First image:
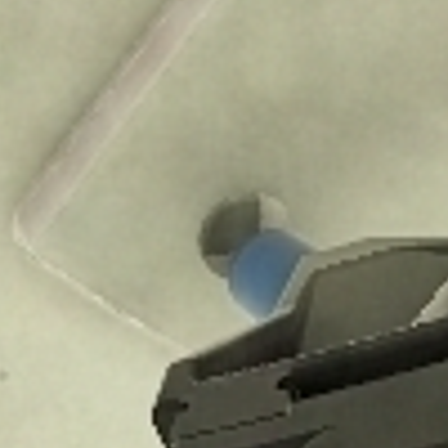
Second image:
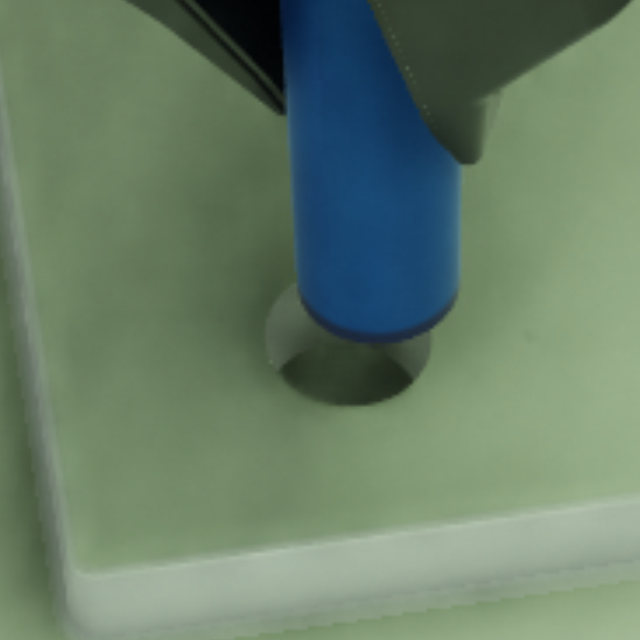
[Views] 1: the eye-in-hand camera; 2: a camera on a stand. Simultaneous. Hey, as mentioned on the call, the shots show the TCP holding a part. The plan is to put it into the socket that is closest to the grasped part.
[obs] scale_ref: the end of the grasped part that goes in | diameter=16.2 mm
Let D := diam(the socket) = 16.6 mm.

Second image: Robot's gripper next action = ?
Swing the part's tail end 4.1 deg right and 2.4 deg closer to the camera, pivoting on its leading end. Shift the part 3 mm left and 1 mm farther from the camera. Then push it straight in.
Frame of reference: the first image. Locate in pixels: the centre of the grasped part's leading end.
(271, 273)
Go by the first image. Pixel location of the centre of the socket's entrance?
(244, 237)
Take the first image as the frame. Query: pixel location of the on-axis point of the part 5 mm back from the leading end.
(282, 280)
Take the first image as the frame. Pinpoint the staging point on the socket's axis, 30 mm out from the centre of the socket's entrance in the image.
(312, 295)
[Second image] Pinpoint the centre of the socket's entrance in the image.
(348, 335)
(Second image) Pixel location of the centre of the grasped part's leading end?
(378, 282)
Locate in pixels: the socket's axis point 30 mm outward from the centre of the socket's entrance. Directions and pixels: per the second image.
(360, 153)
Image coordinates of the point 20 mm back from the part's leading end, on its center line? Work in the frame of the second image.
(374, 148)
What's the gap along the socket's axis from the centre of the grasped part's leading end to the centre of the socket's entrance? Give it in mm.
12 mm
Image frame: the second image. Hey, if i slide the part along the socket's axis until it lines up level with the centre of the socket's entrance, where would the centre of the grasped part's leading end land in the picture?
(373, 348)
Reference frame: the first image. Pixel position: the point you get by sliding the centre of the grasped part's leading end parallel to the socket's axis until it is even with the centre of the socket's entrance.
(247, 251)
